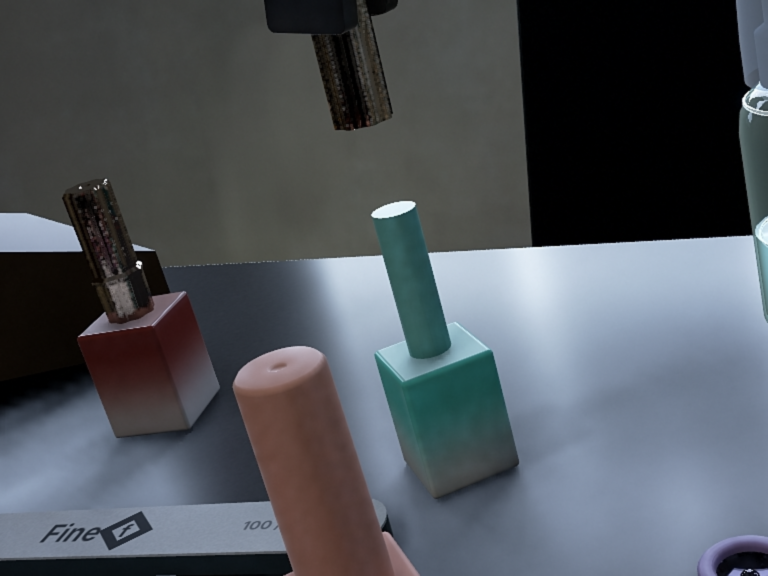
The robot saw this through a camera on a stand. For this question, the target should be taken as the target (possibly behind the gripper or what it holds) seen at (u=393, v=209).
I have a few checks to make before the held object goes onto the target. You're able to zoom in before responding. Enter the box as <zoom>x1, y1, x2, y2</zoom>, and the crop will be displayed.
<zoom>180, 0, 500, 320</zoom>
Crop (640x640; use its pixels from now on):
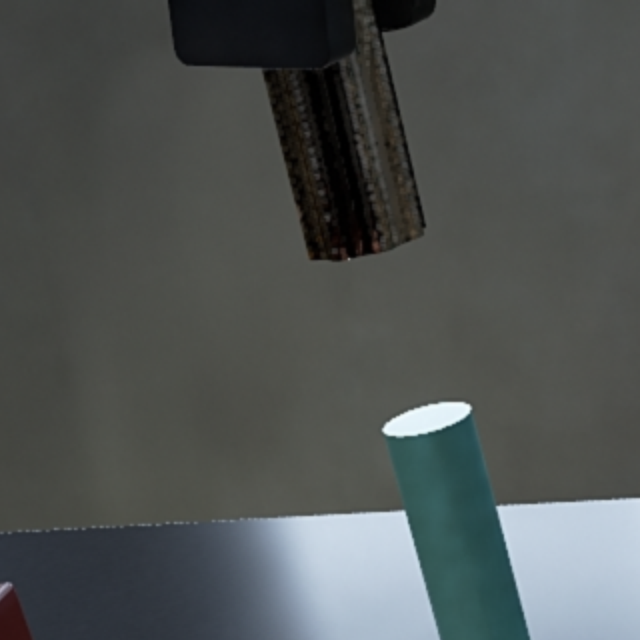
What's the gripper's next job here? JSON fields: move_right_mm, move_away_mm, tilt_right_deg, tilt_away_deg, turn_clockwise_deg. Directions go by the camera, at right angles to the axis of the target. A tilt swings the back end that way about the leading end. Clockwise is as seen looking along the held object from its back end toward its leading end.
{"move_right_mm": 1.5, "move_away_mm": 3.3, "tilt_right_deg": -1, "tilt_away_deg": 0, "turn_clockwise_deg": 0}
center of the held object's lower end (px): [367, 242]
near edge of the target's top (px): [430, 431]
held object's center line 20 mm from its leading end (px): [329, 83]
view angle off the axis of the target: 73°
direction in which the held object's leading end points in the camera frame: [0.22, 0.91, 0.36]
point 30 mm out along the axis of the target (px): [367, 196]
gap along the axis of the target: 25.0 mm
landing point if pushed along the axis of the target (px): [417, 429]
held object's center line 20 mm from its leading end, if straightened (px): [325, 84]
